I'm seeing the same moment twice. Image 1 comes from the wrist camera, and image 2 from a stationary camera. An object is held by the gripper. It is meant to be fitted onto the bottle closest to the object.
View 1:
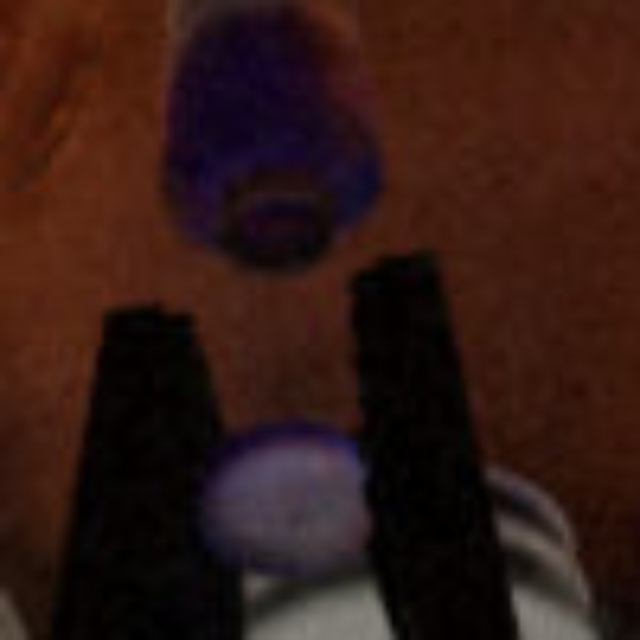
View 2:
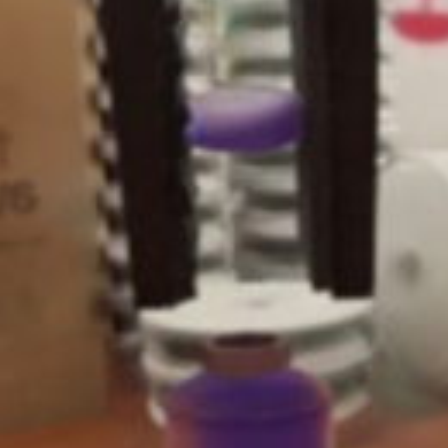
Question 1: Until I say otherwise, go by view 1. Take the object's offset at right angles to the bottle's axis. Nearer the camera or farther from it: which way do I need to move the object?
Nearer the camera.
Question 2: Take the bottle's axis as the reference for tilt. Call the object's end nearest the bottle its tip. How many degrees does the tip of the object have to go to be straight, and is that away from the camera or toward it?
13°, toward the camera
